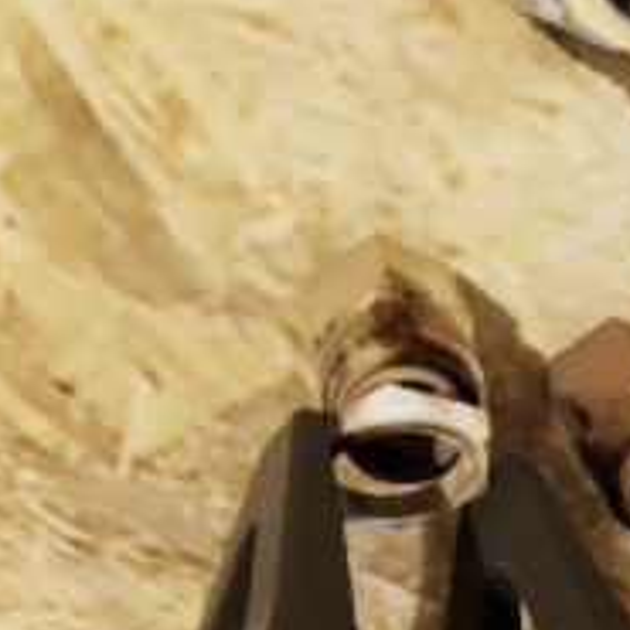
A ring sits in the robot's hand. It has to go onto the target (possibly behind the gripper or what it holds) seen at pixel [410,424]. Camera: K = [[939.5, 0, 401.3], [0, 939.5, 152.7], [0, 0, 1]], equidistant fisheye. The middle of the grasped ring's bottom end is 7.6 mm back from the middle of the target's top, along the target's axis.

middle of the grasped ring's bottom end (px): [393, 454]
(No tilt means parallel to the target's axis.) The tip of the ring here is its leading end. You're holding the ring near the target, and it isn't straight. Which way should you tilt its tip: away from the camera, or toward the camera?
away
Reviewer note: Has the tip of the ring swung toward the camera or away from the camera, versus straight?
The tip has swung 18.8° toward the camera.
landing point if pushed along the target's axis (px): [387, 426]
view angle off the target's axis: 31.7°
